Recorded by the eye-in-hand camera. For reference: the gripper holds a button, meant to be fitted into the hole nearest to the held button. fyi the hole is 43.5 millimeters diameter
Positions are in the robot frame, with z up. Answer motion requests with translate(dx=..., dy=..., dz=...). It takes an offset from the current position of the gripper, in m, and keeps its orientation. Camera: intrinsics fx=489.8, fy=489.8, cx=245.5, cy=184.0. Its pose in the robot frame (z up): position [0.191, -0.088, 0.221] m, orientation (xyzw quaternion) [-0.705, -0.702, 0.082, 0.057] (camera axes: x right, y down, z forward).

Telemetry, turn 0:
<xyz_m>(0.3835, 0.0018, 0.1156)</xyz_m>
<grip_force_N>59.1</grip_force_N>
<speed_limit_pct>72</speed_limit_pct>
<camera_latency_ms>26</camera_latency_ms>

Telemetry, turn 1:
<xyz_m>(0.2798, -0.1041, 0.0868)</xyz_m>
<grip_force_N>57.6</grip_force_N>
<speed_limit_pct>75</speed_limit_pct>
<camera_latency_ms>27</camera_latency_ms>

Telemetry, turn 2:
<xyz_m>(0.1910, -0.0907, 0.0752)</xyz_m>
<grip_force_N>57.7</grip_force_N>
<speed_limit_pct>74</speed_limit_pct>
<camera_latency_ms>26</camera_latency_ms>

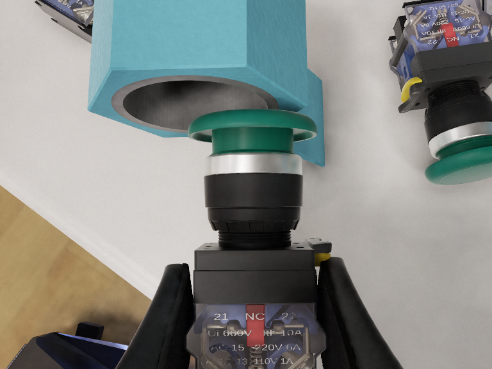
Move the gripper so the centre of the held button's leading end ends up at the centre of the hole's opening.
translate(dx=-0.0035, dy=-0.0171, dz=-0.0024)
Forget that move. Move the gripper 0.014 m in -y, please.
translate(dx=0.0000, dy=-0.0140, dz=0.0000)
